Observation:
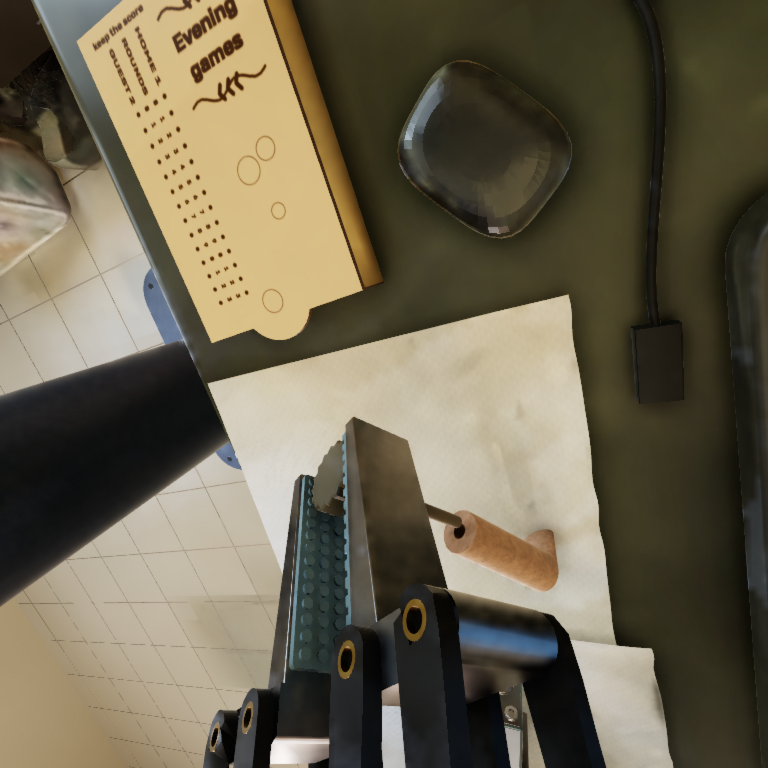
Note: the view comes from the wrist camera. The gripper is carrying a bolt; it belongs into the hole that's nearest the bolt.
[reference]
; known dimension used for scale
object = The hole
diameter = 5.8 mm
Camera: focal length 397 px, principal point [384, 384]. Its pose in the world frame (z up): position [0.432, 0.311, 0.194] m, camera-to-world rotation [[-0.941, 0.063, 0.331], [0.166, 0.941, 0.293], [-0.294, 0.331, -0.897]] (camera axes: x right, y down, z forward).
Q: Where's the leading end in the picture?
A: [458, 522]

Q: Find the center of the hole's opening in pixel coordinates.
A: [459, 531]

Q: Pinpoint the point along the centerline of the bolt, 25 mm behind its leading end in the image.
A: [409, 503]

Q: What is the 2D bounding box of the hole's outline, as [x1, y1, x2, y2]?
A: [453, 523, 464, 538]

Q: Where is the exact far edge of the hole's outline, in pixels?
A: [454, 528]

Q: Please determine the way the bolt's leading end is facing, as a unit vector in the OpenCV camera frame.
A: [0.81, 0.42, 0.41]

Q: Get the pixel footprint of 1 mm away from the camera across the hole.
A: 1.8

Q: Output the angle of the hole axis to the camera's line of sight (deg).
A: 45.7

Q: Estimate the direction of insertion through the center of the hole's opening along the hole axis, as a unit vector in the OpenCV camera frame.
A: [0.76, 0.49, 0.43]

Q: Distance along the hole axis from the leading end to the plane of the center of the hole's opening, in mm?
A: 4 mm

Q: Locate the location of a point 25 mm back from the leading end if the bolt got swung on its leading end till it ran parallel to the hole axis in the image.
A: [412, 499]

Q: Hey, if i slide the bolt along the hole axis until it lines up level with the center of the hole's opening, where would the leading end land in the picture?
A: [465, 525]

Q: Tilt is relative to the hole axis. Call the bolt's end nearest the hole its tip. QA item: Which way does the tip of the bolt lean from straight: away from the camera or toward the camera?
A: The tip leans 2.2° toward the camera.

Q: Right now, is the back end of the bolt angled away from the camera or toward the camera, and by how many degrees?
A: Away from the camera, 2.2 degrees

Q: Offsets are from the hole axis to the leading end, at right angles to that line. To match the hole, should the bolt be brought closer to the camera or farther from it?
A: Farther

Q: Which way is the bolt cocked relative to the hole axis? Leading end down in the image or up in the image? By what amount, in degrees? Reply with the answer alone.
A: 4.4° up

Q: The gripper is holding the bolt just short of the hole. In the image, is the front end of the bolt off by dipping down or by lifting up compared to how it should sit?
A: up

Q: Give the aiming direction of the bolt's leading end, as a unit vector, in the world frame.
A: [-0.60, 0.65, -0.47]

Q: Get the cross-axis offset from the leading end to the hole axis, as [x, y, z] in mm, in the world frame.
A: [2.5, 2.3, 0.6]
